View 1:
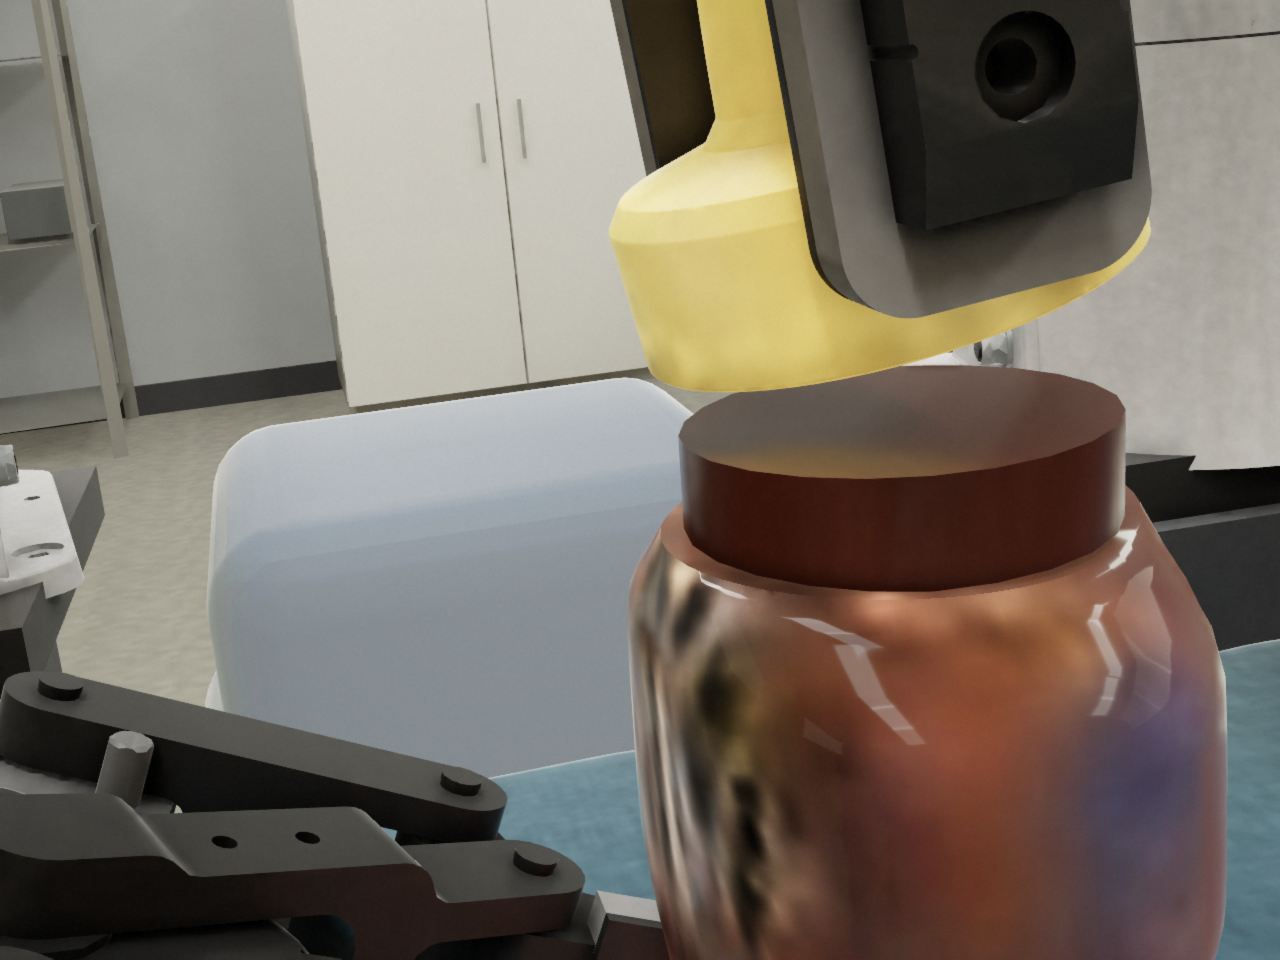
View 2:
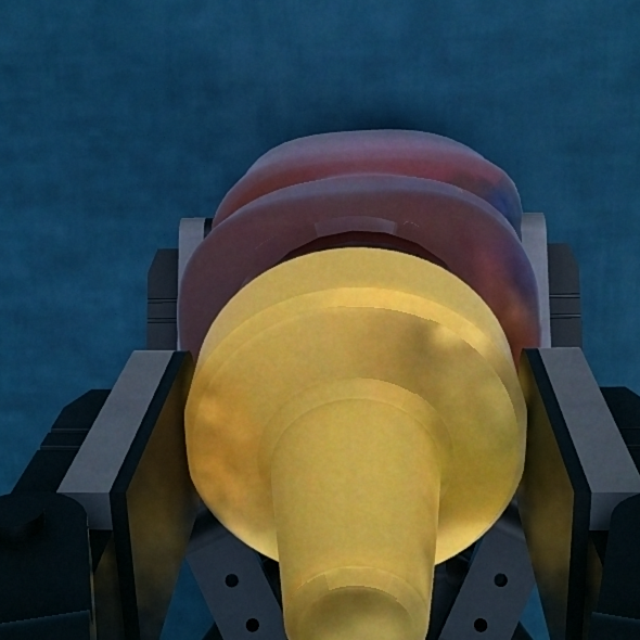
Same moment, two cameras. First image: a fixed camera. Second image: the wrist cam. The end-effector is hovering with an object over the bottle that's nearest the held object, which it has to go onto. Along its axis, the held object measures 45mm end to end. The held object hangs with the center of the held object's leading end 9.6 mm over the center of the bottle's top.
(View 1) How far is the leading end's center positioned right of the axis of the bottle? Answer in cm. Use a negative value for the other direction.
0.02

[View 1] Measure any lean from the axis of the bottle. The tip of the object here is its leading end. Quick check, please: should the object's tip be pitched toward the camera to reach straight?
Yes

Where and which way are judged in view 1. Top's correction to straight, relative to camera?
5° away from the camera.

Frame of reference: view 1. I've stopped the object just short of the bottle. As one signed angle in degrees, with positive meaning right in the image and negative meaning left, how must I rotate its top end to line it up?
13°

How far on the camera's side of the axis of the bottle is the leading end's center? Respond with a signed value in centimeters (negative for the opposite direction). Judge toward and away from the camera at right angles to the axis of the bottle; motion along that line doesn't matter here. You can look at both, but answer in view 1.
-0.04

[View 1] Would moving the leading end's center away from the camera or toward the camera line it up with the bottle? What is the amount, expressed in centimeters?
Toward, 0.04 cm
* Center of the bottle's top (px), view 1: (895,412)
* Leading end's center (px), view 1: (892,298)
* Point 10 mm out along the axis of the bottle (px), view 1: (889,294)
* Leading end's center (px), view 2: (355,390)
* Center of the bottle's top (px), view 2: (358,371)
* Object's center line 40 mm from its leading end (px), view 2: (354,609)
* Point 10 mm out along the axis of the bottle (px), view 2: (358,394)
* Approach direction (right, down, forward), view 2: [0.04, -0.23, 0.97]
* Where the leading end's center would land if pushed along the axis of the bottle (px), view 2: (356,368)
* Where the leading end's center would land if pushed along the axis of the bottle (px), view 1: (897,411)

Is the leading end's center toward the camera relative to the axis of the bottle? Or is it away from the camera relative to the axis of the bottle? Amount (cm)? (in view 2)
Toward, 0.03 cm

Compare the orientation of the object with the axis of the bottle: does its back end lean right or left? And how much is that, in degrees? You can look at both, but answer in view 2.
Right, 1°

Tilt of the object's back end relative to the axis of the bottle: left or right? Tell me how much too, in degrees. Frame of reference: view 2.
Right, 1°
